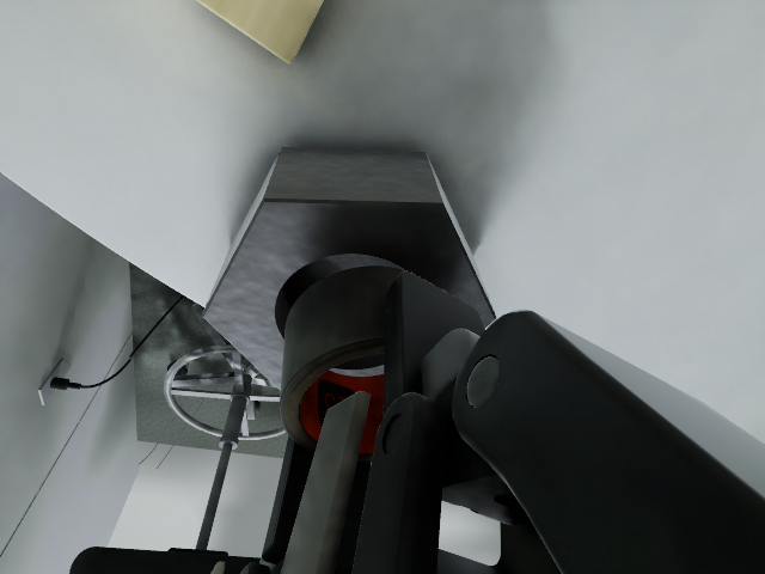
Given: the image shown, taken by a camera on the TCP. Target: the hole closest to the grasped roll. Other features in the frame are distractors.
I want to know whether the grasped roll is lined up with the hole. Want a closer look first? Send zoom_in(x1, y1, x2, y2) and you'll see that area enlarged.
zoom_in(210, 100, 560, 450)
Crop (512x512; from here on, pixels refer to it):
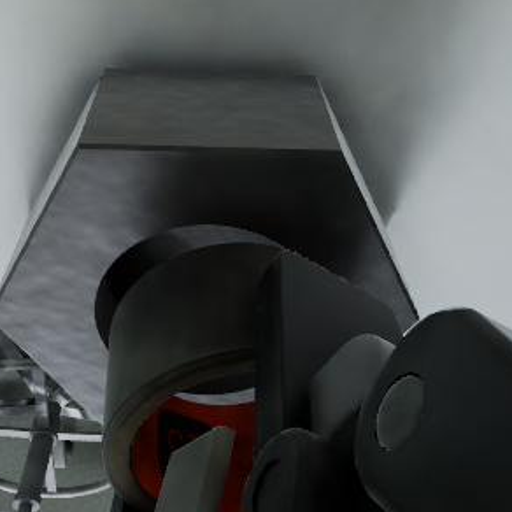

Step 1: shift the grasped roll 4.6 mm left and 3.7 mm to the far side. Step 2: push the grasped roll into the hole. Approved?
No. Swing the grasped roll's tail end 4.5 degrees left, pivoting on its leading end. Then make that move, and guide it straight in.
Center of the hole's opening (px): (208, 319)
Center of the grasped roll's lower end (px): (232, 339)
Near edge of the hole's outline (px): (206, 224)
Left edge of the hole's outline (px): (94, 321)
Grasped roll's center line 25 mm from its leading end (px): (248, 447)
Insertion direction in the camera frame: [-0.05, -0.62, 0.79]
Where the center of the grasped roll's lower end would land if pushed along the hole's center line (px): (230, 305)
